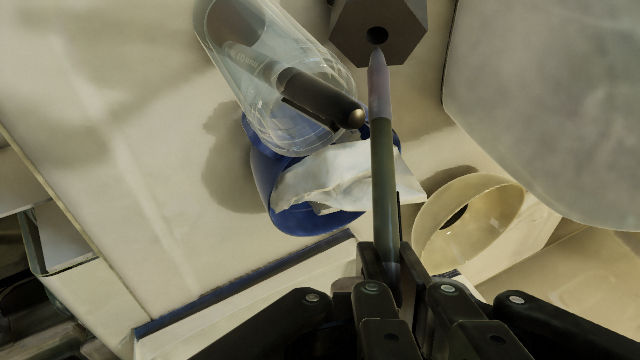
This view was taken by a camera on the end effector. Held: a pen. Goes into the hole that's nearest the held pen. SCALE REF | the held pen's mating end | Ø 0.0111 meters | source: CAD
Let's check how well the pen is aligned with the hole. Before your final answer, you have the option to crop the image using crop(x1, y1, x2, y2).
crop(290, 0, 450, 160)
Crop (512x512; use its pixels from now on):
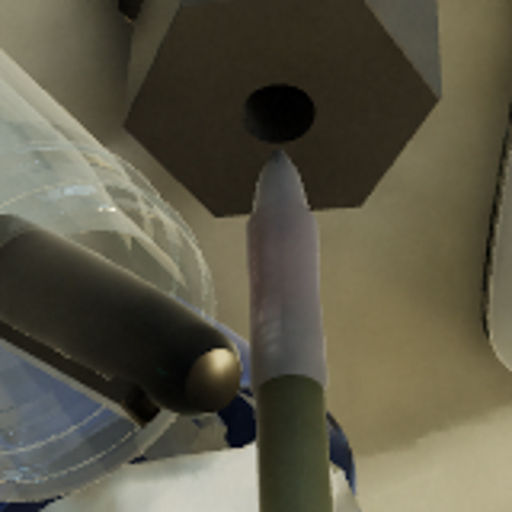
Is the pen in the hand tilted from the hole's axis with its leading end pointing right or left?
Left
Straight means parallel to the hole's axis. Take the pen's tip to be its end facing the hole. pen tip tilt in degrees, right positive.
-3
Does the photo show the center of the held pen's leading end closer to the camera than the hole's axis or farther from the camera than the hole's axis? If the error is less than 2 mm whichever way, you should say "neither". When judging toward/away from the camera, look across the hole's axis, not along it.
Closer
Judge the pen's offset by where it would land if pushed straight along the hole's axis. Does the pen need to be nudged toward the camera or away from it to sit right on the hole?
Away from it
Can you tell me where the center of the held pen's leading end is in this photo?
[277, 154]
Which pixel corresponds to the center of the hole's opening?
[278, 114]
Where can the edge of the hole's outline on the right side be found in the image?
[315, 114]
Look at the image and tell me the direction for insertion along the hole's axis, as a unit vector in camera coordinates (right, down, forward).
[0.09, -0.87, 0.48]
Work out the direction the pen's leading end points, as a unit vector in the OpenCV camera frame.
[0.03, -0.88, 0.48]
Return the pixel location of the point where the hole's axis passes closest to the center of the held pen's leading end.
[275, 186]
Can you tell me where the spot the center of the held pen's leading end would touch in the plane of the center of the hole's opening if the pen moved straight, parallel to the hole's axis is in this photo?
[280, 81]
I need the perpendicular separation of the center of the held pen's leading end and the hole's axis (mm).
6.9 mm
